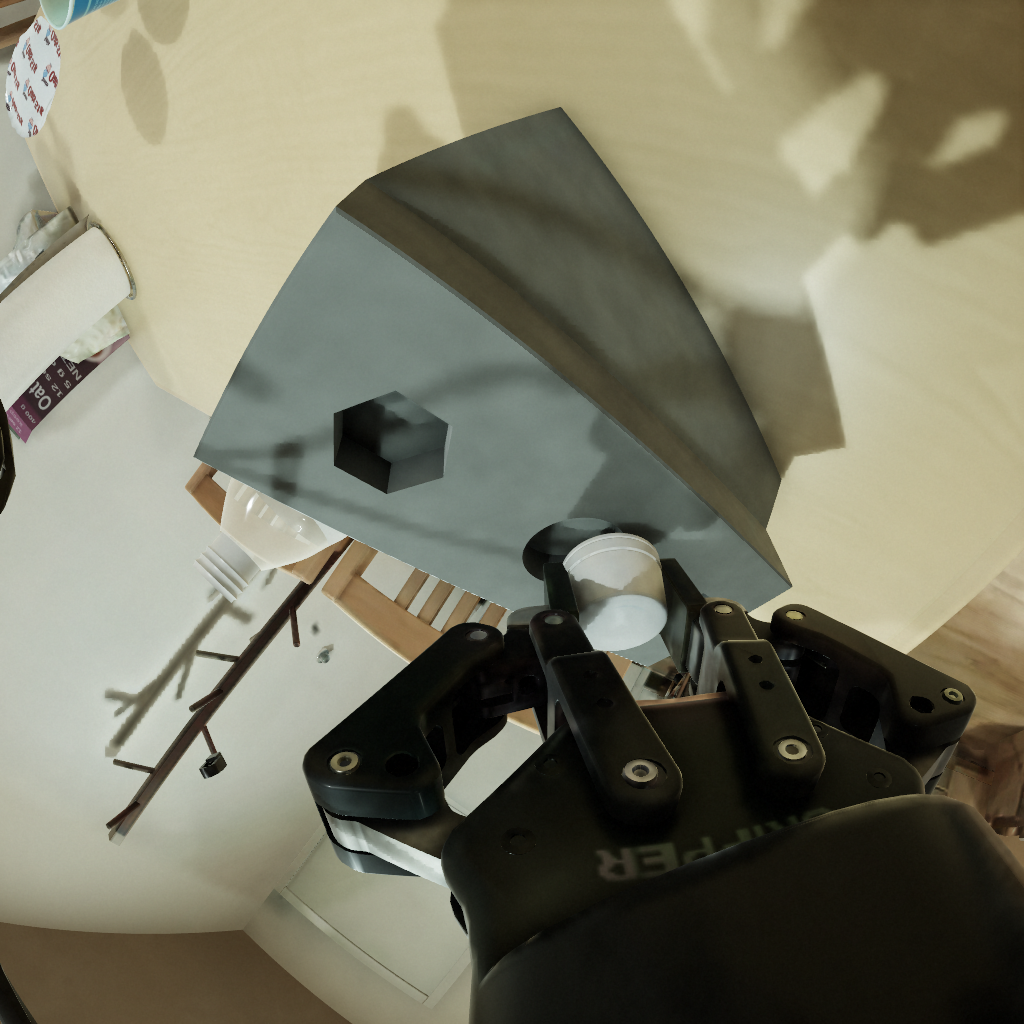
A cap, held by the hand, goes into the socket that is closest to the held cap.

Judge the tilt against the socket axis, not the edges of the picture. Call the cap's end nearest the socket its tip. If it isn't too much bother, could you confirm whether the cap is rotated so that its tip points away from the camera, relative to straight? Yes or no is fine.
Yes
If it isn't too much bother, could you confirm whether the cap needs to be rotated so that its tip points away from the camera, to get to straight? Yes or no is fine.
No
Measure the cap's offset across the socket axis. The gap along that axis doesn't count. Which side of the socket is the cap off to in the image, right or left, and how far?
Right, 10.6 mm
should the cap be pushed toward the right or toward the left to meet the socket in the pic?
toward the left
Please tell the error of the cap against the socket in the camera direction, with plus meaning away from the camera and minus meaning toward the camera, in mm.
-1.0 mm
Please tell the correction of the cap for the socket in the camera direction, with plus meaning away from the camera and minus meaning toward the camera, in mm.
+1.0 mm
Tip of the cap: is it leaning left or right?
Right.
